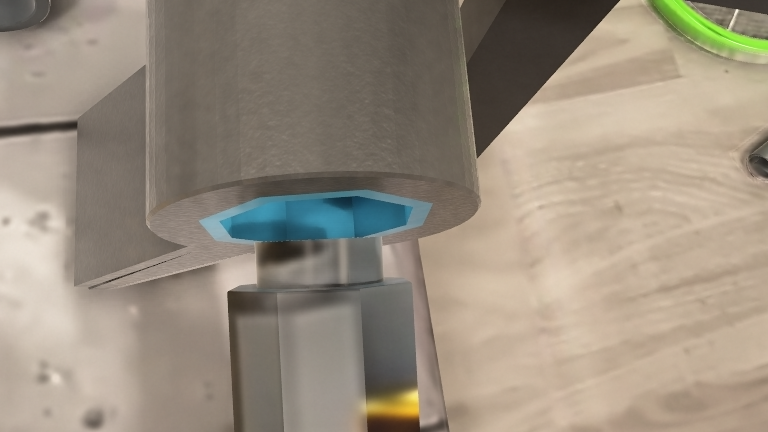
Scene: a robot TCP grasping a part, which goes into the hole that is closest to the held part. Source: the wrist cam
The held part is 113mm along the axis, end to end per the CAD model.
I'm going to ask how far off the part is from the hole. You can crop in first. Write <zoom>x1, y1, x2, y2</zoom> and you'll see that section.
<zoom>110, 80, 460, 430</zoom>
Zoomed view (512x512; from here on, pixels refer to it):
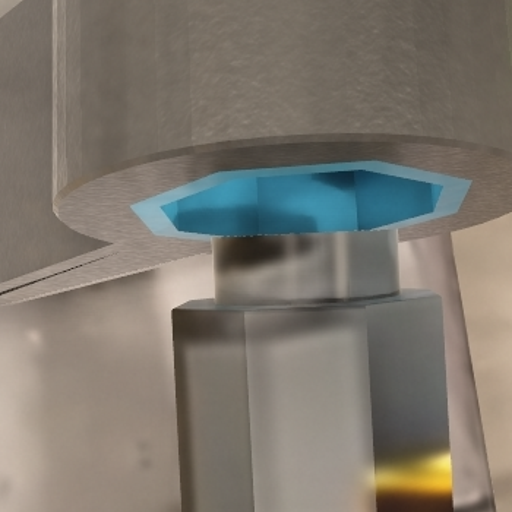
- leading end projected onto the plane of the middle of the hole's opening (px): [303, 209]
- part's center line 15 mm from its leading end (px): [311, 360]

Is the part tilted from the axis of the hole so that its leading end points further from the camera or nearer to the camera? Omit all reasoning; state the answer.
nearer

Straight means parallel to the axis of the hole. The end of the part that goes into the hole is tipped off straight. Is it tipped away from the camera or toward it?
toward

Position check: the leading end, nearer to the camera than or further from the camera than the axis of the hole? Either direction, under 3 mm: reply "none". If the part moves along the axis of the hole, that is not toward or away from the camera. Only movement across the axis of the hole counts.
none
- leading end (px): [304, 231]
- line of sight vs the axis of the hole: 77 deg
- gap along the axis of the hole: 2.6 mm
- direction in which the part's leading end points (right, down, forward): [-0.05, -1.00, 0.01]
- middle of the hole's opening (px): [304, 209]
